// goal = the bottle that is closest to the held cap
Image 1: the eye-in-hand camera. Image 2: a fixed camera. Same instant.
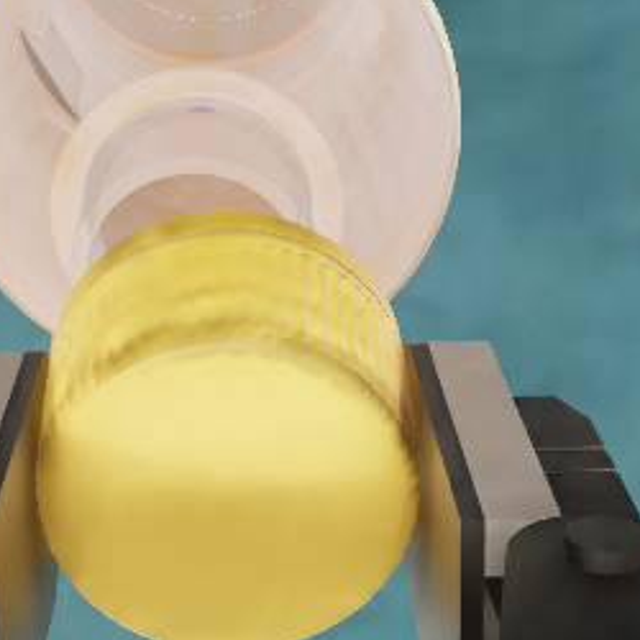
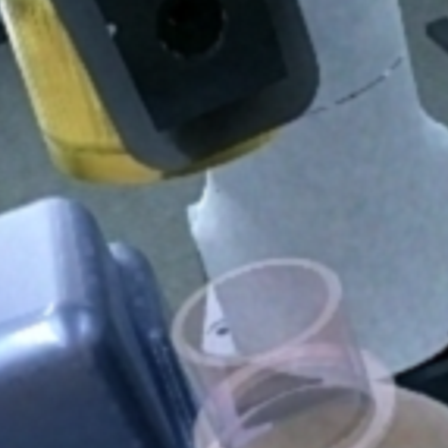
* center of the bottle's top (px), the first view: (194, 276)
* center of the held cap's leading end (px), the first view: (226, 370)
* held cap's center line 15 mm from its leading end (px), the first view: (228, 466)
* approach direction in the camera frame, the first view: [0.01, -0.28, 0.96]
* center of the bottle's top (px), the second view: (255, 308)
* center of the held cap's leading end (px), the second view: (172, 127)
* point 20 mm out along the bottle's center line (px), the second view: (207, 182)
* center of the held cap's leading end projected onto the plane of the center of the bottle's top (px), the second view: (239, 300)
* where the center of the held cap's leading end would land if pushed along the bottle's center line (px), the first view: (228, 260)

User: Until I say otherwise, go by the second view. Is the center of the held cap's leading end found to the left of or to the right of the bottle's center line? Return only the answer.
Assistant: left

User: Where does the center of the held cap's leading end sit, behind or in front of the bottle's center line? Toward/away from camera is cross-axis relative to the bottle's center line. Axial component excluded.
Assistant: behind

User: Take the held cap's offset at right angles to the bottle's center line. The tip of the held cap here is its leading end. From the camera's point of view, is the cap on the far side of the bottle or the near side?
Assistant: The far side

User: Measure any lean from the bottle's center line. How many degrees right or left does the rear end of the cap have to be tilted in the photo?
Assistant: 6° left.

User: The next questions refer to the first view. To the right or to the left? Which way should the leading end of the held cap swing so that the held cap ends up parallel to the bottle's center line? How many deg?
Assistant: 1 degree right

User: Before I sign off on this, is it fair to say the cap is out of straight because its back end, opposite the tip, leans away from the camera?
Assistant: Yes

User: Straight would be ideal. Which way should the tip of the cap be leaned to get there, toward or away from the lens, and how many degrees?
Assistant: Away from the lens, 6°
